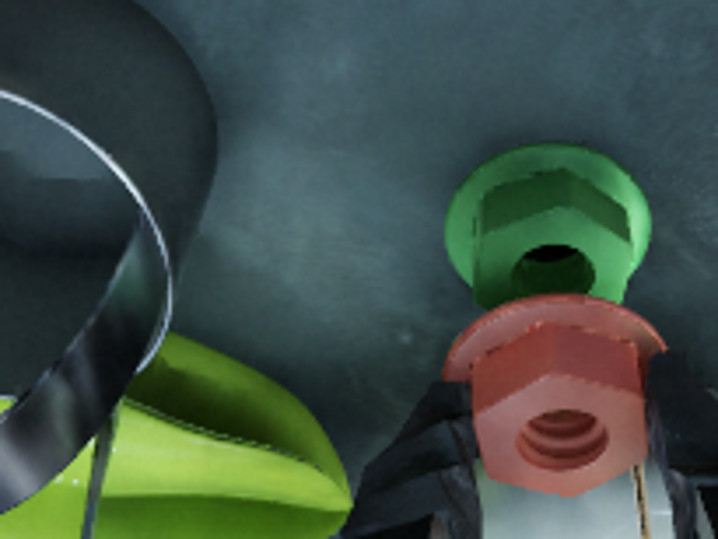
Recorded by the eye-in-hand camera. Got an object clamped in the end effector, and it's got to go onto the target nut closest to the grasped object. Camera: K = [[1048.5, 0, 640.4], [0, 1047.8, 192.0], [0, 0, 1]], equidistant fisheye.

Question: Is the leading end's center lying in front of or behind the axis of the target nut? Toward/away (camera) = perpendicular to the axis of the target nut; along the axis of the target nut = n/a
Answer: Behind

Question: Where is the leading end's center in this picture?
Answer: (556, 376)

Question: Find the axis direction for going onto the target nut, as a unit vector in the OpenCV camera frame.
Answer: [-0.13, -0.58, 0.81]

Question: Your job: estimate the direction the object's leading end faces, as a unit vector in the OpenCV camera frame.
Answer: [-0.13, -0.57, 0.81]

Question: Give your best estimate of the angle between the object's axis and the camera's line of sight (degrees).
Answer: 45 degrees

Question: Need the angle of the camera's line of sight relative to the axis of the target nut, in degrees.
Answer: 40 degrees

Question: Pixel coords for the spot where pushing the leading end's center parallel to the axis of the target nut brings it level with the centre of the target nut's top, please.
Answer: (550, 315)

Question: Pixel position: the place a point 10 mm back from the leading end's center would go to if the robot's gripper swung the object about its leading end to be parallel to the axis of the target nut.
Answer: (561, 425)

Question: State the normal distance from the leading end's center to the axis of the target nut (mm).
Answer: 8 mm
